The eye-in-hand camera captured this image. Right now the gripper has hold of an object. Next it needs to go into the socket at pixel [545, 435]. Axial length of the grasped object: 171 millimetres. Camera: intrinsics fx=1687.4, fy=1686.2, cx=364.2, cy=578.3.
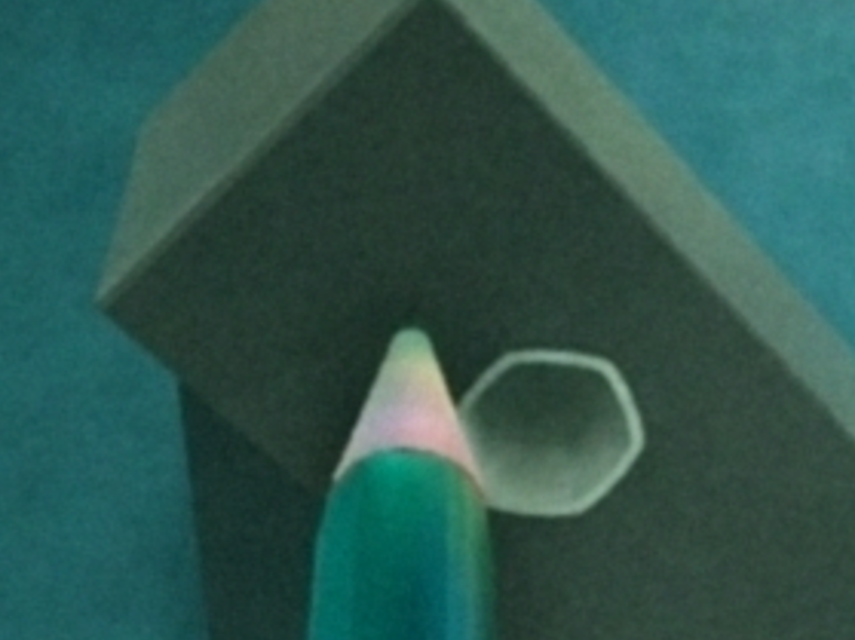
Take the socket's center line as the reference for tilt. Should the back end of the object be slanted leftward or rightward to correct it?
It should be slanted rightward.
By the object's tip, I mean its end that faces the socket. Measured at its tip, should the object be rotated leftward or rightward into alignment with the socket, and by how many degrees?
Leftward, 5°
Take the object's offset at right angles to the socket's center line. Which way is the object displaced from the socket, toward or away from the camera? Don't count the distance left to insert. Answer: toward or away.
toward
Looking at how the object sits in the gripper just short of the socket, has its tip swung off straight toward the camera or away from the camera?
Its tip has swung 8° toward the camera.
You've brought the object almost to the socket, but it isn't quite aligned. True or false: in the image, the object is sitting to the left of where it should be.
True
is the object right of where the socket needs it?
no
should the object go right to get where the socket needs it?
yes
